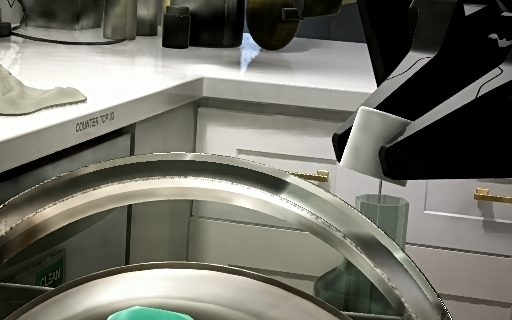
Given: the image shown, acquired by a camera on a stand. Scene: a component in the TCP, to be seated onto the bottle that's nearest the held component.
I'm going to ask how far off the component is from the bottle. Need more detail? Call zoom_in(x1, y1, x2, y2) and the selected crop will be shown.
zoom_in(320, 80, 480, 240)
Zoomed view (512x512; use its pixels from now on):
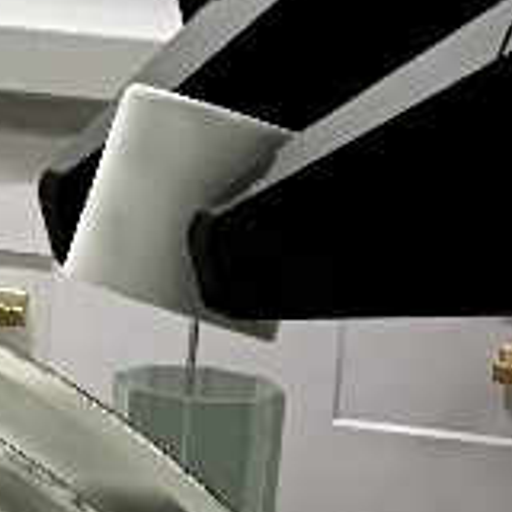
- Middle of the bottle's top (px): (199, 383)
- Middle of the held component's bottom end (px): (167, 309)
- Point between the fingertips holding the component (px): (138, 261)
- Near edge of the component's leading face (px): (171, 312)
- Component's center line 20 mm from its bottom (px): (227, 125)
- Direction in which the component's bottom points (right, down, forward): [-0.31, 0.95, 0.03]
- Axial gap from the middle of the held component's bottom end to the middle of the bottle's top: 8 mm
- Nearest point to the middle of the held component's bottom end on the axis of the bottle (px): (205, 307)
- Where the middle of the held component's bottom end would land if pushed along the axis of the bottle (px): (160, 384)
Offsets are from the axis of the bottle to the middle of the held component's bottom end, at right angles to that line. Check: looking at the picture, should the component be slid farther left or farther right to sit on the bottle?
Farther right
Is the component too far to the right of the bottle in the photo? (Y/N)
N
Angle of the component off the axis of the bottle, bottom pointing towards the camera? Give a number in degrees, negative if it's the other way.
10
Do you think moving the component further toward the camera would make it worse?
Yes
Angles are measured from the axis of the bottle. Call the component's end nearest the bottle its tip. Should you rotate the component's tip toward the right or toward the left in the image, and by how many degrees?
Toward the right, 13°
